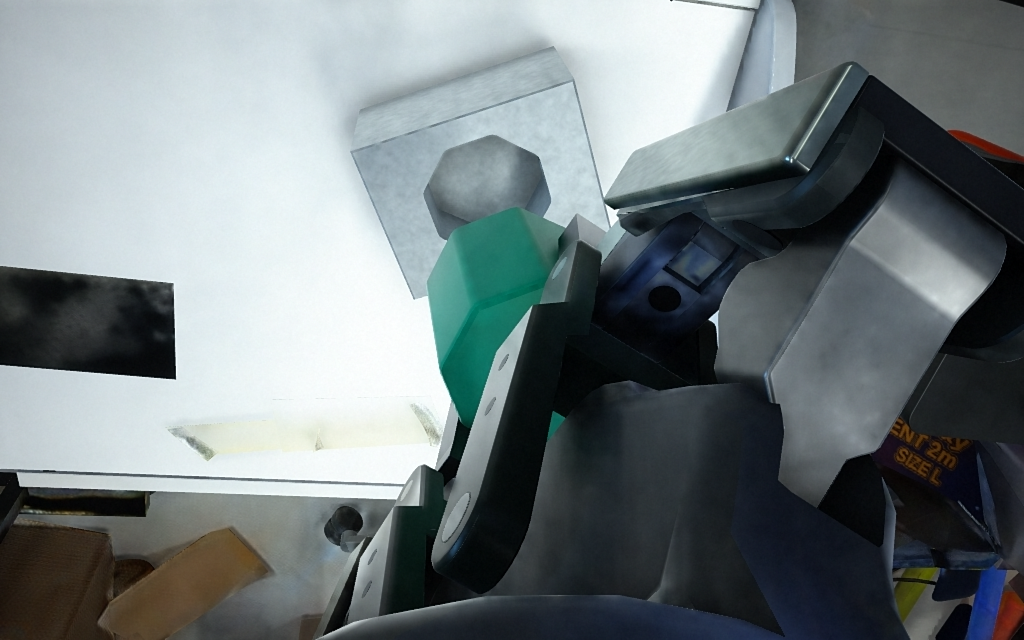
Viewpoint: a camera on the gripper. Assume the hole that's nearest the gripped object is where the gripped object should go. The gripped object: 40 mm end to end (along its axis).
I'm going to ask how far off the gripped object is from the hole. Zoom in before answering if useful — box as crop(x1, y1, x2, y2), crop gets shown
crop(190, 70, 680, 560)
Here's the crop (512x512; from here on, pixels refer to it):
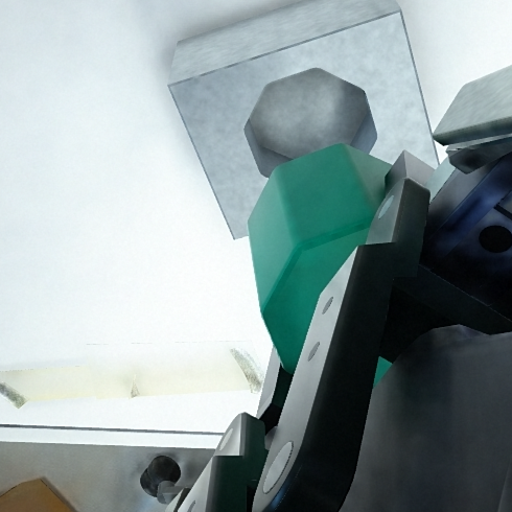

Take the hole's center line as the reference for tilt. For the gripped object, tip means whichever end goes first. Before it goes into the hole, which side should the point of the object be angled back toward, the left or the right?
It should be angled back toward the right.

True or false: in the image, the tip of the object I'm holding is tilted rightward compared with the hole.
False

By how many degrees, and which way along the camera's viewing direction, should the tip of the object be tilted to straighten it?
2° toward the camera

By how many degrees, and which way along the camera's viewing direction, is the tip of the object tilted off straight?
2° away from the camera

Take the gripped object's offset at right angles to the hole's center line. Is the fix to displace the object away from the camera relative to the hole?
Yes

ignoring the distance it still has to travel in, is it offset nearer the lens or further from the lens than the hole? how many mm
nearer the lens, 8 mm

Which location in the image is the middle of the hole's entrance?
[311, 133]

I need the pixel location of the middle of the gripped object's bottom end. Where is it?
[333, 223]

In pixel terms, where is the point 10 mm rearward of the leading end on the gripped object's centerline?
[340, 242]

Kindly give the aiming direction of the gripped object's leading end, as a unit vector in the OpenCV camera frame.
[-0.17, -0.48, 0.86]

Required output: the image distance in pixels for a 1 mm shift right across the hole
3.1

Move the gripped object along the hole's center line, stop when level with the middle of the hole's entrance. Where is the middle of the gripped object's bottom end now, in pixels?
[311, 110]

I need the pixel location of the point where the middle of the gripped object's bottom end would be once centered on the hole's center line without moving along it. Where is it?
[333, 251]
